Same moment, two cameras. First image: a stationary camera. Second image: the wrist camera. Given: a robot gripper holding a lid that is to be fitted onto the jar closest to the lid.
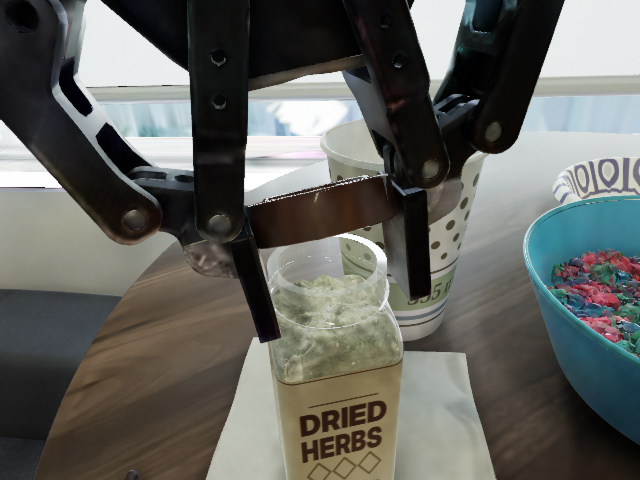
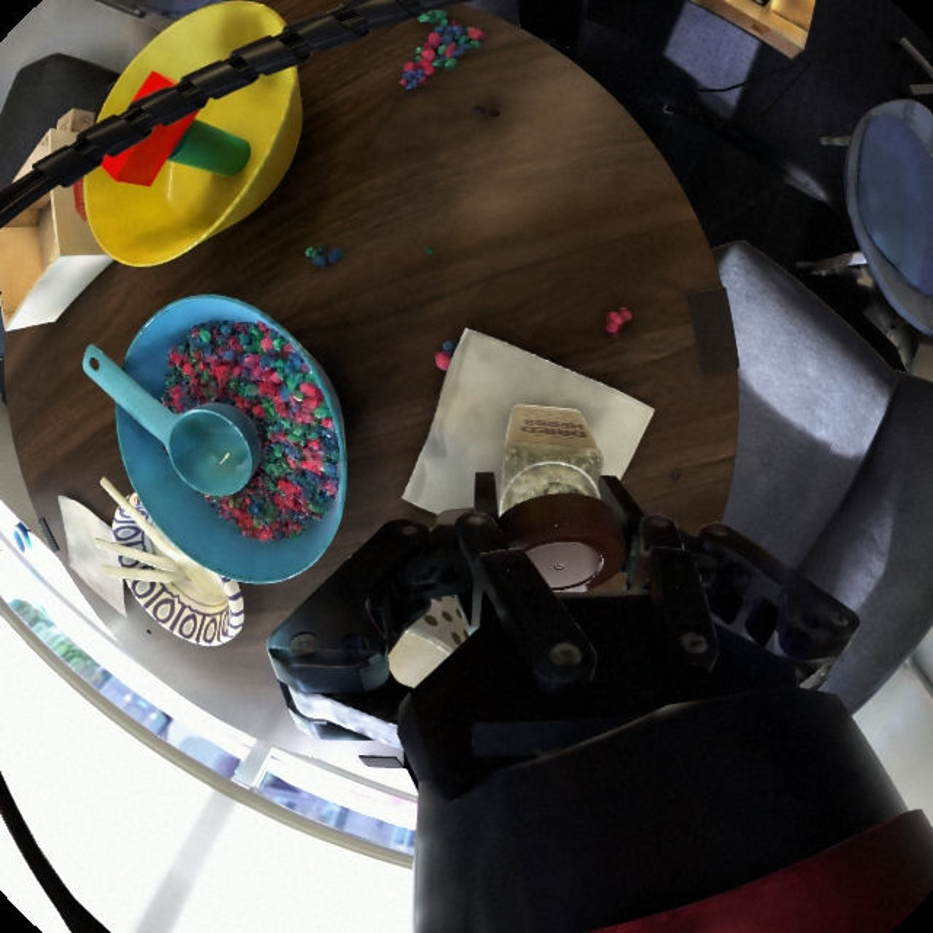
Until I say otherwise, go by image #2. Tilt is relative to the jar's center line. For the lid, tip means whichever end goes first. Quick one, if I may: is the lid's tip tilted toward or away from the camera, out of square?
Toward
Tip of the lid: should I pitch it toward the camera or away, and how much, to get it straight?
Away, 25°
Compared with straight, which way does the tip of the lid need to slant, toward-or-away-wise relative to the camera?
Away from the camera
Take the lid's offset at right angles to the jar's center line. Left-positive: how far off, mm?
-1 mm
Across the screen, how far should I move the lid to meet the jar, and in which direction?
1 mm to the left
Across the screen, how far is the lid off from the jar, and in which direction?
1 mm to the right
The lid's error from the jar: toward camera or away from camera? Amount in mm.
Toward camera, 1 mm.
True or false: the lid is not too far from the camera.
True
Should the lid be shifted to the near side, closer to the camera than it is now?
No
